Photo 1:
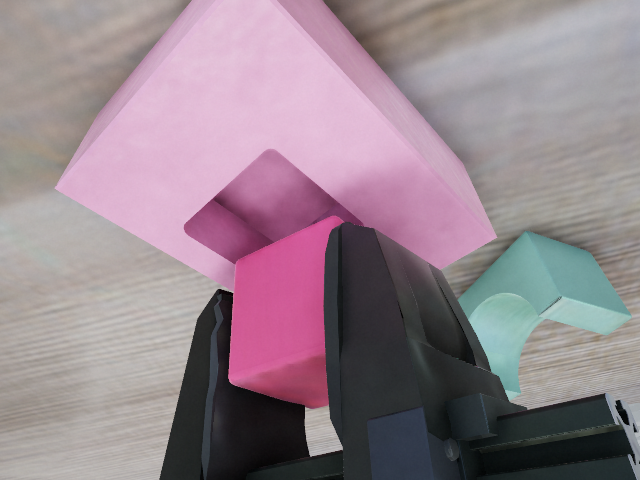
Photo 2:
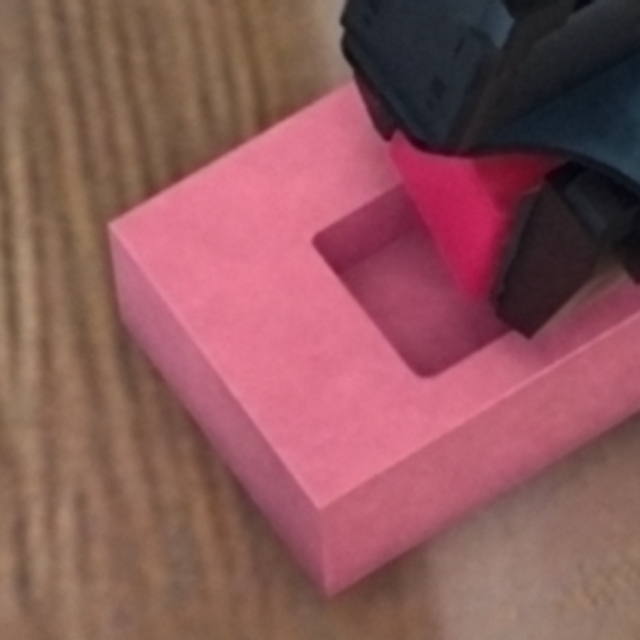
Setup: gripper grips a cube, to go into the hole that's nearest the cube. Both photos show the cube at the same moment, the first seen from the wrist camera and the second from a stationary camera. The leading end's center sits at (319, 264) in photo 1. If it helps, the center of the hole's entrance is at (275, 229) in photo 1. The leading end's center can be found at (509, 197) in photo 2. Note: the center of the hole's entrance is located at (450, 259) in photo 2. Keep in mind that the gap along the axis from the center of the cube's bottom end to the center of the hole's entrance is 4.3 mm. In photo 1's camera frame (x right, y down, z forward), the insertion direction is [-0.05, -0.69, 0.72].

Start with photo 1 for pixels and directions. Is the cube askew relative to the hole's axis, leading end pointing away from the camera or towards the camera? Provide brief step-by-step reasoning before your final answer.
Leading end at (319, 264)
20 mm back along its center line: (323, 342)
If it were straight, that would be at (323, 333)
The difference has a component of 11.1 px away from the camera
At about 2.67 px/mm, that's 11.1 / 2.67 = 4.2 mm
Its rear end leans asin(4.2 / 20) = 12° that way, so its leading end points towards the camera
Final answer: Towards

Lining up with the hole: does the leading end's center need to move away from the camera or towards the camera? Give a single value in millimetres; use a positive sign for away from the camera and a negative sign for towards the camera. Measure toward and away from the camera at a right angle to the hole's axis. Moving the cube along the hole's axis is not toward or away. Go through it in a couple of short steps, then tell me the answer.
Photo 1: leading end at (319, 264), hole at (275, 229)
Photo 2: leading end at (509, 197), hole at (450, 259)
Let g be the gap along the axis, d the offset away from photo 1's camera, and s the offset to the right in photo 1
s ≈ 10.2 mm
In photo 1 it looks 8.1 mm out along the axis: 0.68 g + 0.73 d - 0.05 s = 8.1
In photo 2 it looks 9.8 mm across the axis (right is positive): 0.98 d + 0.22 s = 9.8
Solving: g = 4.4 mm, d = 7.7 mm
Final answer: -7.7

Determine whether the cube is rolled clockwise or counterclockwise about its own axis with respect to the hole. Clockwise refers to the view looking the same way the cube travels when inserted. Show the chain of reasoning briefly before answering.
Across its leading end, its midline runs from (271, 283) to (372, 242)
Matched to the hole, that would run from (276, 285) to (367, 239)
So it's rolled about 7° clockwise
Final answer: Clockwise

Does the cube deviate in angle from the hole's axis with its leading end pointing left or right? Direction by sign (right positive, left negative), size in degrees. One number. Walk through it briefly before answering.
Leading end at (319, 264)
20 mm back along its center line: (323, 342)
If it were straight, that would be at (323, 333)
The difference has a component of 0.9 px right
At about 4.65 px/mm, that's 0.9 / 4.65 = 0.2 mm
Its rear end leans asin(0.2 / 20) = 1° that way, so its leading end points left
Final answer: -1

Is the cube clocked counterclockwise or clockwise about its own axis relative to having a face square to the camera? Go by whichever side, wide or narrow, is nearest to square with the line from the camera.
Counterclockwise

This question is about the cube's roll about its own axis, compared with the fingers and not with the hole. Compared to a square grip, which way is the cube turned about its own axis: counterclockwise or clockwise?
Clockwise
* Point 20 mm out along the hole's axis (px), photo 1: (273, 295)
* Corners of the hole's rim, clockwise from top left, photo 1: (176, 228), (270, 145), (371, 230), (279, 291)
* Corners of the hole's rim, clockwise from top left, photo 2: (307, 238), (481, 135), (594, 281), (419, 386)
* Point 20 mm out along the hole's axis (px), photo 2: (447, 198)
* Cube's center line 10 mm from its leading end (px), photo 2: (522, 168)
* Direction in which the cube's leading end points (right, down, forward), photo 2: [-0.14, 0.41, 0.90]
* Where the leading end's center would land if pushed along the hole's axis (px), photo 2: (510, 210)
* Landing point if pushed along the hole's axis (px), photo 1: (318, 251)

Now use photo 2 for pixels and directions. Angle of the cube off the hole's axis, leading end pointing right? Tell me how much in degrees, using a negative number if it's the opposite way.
-12

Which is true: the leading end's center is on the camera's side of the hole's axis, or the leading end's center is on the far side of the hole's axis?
Far side

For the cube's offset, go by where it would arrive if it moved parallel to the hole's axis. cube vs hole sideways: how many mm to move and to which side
9.7 mm, left
